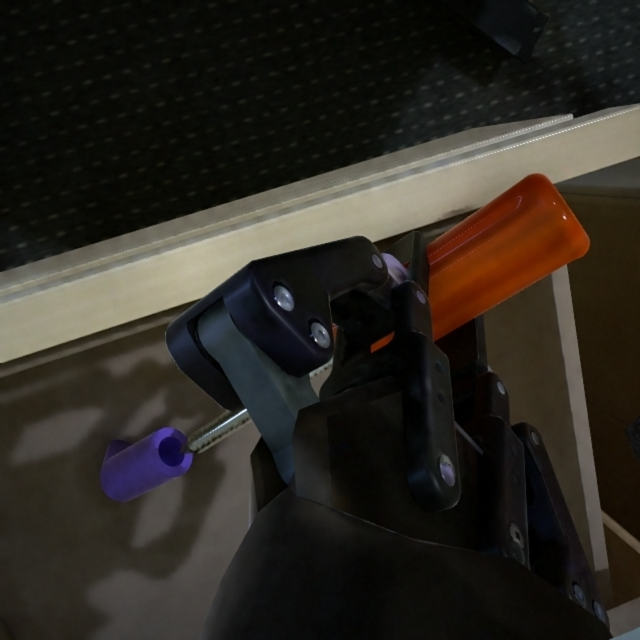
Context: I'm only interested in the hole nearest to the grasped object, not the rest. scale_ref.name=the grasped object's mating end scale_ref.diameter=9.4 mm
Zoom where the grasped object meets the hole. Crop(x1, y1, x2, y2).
crop(130, 400, 240, 510)
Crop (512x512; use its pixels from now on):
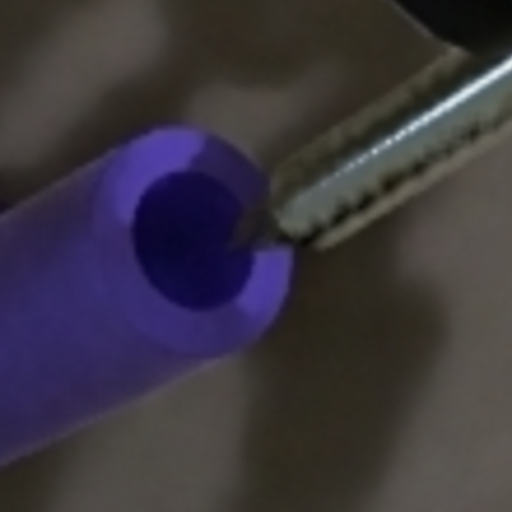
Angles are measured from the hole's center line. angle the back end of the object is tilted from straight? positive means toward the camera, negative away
-5.7°
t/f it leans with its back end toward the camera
false
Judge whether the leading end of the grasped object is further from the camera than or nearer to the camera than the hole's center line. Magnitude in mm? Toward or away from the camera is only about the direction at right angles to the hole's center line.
Nearer, 4.5 mm
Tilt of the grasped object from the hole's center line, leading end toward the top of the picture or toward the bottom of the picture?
Down
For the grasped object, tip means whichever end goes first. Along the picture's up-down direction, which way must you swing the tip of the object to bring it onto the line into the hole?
Upward
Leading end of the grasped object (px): (233, 250)
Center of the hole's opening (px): (194, 239)
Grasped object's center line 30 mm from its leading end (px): (434, 122)
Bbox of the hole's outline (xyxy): [132, 170, 255, 310]
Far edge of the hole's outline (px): (246, 212)
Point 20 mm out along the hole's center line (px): (312, 177)
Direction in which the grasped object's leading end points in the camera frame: [-0.74, 0.51, 0.44]
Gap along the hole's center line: 10.2 mm
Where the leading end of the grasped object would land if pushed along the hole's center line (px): (173, 281)
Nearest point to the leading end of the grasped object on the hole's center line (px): (253, 208)
